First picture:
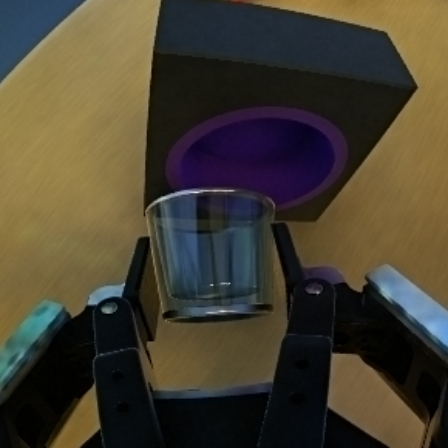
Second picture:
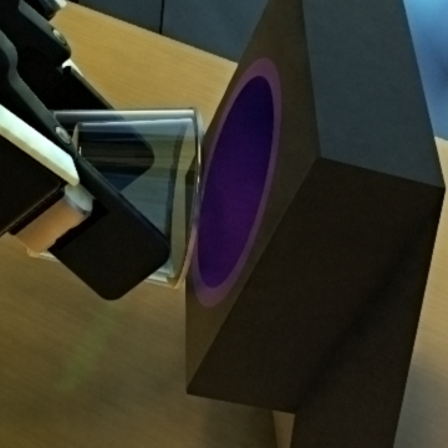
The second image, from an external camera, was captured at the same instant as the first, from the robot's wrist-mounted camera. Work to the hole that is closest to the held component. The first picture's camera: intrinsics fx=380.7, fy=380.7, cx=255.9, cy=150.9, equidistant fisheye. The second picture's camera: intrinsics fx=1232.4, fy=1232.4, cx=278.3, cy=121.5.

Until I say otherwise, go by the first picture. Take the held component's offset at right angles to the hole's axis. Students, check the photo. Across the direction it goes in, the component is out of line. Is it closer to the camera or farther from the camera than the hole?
Farther
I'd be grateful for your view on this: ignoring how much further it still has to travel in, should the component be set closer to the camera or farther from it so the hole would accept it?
closer
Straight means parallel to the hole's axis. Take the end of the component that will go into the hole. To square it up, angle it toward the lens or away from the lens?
Away from the lens
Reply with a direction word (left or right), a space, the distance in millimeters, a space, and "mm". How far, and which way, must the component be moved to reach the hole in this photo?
right 18.8 mm
